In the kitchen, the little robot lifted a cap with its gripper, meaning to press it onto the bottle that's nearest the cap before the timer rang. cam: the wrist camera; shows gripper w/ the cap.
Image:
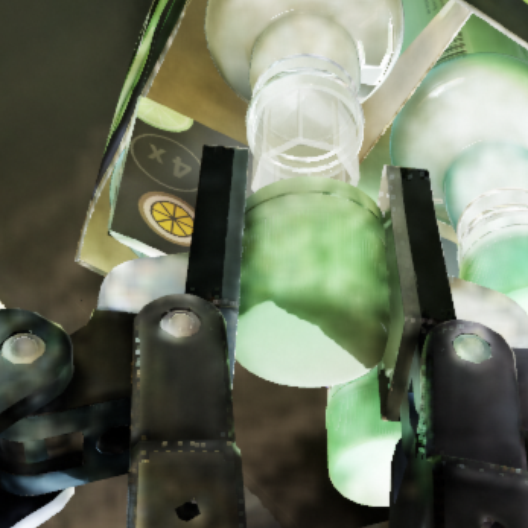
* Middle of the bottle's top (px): (305, 182)
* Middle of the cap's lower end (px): (309, 229)
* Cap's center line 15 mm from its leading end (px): (309, 301)
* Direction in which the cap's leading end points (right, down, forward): [0.02, -0.71, 0.71]
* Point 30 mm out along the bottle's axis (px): (305, 284)
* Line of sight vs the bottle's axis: 34 degrees
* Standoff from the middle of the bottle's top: 26.8 mm
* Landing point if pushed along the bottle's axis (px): (308, 142)
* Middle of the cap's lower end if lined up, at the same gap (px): (305, 272)
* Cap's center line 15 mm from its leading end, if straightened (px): (310, 288)
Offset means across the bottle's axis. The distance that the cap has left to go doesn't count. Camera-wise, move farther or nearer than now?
Farther
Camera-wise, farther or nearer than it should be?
Nearer
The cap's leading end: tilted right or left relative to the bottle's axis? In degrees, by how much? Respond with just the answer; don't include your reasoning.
1 degree right
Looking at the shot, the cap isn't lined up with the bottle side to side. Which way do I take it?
Left
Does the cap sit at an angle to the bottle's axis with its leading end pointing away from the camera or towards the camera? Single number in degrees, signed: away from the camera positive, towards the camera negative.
-10
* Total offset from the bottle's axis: 9.1 mm
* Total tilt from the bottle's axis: 10 degrees
